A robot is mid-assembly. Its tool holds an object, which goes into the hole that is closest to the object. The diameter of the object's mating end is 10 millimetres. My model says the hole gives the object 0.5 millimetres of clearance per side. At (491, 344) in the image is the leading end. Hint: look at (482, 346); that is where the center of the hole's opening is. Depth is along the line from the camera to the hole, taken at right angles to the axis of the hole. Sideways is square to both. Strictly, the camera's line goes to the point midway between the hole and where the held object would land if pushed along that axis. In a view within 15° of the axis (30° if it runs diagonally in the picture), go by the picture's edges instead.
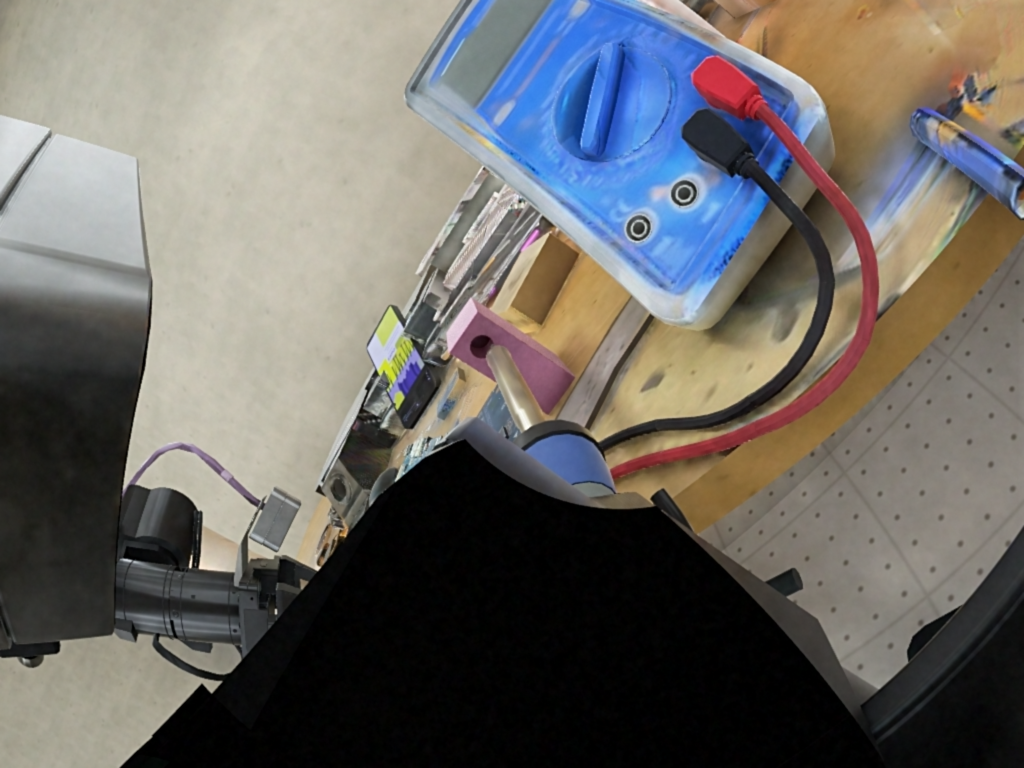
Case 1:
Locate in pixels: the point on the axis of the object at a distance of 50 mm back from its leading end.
(513, 387)

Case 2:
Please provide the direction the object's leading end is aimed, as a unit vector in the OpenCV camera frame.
[-0.19, -0.38, 0.90]

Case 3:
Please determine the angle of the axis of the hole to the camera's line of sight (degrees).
16°

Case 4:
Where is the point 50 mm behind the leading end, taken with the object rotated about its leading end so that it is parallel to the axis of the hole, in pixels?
(508, 381)

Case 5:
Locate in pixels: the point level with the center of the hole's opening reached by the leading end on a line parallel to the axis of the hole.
(491, 343)

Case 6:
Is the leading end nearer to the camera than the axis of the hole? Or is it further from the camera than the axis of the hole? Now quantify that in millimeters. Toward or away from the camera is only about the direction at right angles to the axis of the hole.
0.0 mm

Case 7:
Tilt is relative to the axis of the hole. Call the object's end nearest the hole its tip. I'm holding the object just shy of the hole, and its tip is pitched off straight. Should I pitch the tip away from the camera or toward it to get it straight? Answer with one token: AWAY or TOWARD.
AWAY

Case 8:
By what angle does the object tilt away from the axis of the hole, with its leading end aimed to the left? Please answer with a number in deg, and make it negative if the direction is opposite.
+1

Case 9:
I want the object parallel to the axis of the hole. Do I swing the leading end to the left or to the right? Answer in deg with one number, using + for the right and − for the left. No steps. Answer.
+1
